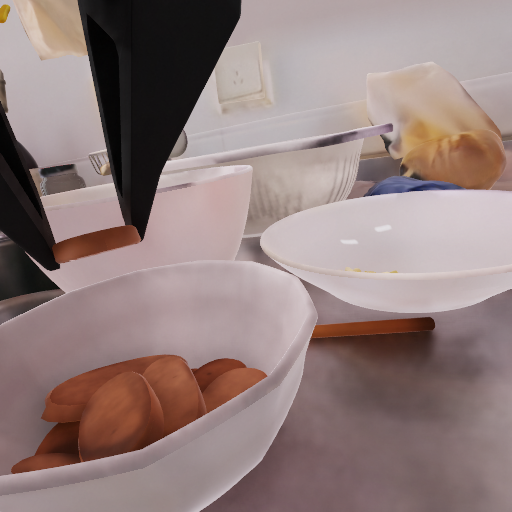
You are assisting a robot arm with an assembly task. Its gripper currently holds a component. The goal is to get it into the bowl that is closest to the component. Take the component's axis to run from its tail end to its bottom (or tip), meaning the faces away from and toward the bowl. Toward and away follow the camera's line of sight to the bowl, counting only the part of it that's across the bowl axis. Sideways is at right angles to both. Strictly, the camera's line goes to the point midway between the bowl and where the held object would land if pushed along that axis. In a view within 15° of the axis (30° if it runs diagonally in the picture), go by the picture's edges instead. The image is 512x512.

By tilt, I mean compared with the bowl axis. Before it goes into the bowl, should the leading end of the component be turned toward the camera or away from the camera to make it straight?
away
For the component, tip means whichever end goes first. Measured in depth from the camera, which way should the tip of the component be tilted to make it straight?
Away from the camera
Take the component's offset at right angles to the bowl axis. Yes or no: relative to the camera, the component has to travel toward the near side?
Yes
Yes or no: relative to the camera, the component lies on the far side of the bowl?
Yes
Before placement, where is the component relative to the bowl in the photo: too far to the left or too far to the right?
It's too far to the left.
